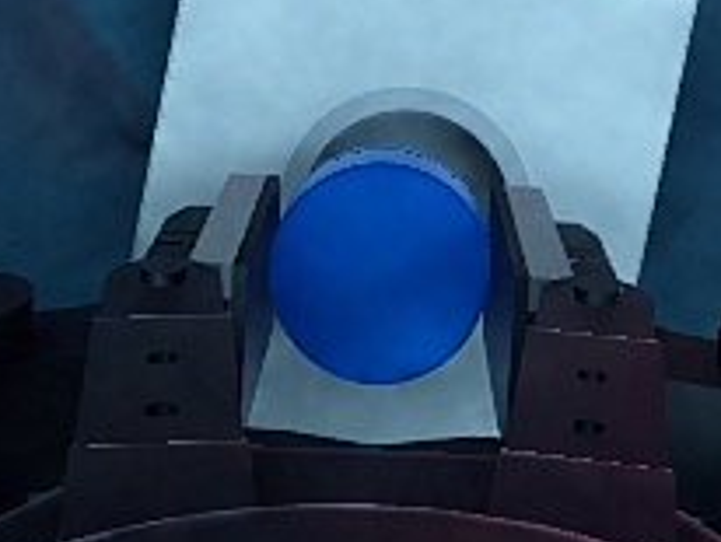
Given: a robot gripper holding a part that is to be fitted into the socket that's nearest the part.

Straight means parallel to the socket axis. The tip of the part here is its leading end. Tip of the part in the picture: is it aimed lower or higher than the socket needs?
lower
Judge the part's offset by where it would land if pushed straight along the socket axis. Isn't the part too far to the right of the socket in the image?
No
